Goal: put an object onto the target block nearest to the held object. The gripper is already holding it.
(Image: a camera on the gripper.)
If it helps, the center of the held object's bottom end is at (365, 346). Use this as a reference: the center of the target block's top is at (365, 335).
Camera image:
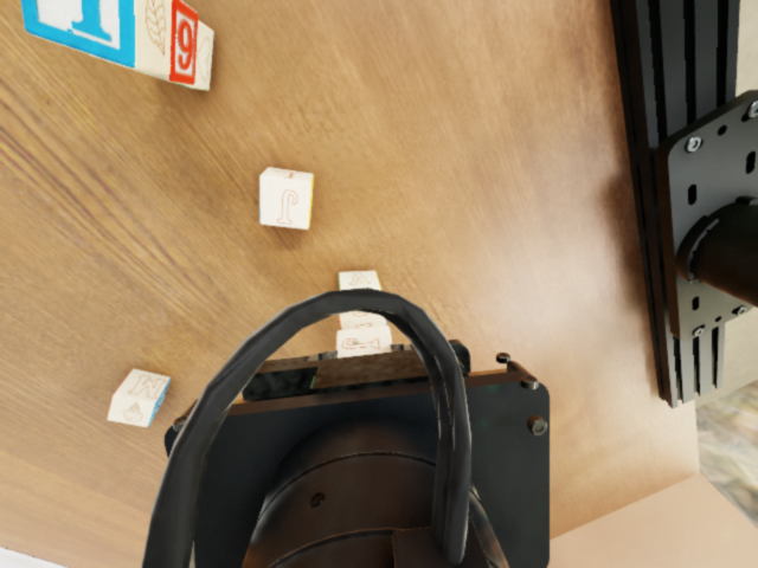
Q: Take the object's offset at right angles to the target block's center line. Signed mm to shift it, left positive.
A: -1.4 mm

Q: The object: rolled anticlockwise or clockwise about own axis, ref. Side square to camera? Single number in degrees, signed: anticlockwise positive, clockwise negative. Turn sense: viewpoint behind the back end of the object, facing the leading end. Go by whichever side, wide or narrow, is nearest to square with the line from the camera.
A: 2

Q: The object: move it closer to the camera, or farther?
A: Farther

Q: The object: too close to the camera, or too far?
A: Too close

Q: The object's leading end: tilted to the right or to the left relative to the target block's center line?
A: right

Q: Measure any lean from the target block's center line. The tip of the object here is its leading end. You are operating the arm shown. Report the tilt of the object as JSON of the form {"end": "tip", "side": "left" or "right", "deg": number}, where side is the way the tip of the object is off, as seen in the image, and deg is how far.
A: {"end": "tip", "side": "right", "deg": 4}

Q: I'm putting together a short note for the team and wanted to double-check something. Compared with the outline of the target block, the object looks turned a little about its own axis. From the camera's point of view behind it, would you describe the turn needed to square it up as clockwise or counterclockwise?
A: Counterclockwise
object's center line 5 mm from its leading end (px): (365, 352)
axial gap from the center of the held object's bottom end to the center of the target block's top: 19.0 mm
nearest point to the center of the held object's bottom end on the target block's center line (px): (368, 354)
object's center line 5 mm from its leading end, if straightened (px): (366, 352)
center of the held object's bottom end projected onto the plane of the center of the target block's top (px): (362, 327)
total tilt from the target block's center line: 4°
